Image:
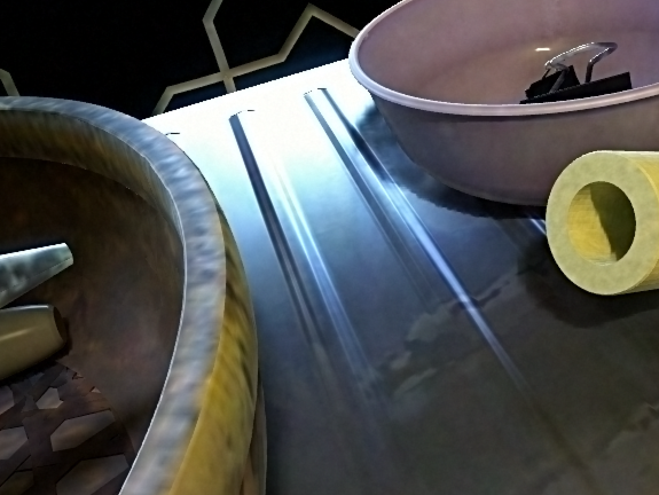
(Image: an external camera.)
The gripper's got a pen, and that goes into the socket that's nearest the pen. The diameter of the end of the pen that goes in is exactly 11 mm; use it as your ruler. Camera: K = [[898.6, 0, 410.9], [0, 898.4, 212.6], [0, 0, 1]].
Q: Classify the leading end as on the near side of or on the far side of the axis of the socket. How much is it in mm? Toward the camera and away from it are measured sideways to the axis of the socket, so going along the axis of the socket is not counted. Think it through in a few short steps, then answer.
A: Leading end at (67, 253), socket at (600, 223)
Gap along the axis ≈ 99.9 mm
Pushed straight in, it lands at (601, 221)
Its miss has a component of 0.9 px to the near side
Scale that way ≈ 4.32 px/mm
Offset = 0.9 / 4.32 = 0.2 mm
=> near side, 0.2 mm
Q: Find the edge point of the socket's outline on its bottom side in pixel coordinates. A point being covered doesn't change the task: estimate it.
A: (603, 265)
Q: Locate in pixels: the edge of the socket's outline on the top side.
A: (597, 181)
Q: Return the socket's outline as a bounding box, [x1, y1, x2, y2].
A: [567, 181, 635, 265]
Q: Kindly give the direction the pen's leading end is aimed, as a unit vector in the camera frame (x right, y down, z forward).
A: [0.70, -0.33, 0.63]
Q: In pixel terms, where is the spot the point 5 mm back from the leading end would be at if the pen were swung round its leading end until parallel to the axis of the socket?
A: (22, 256)
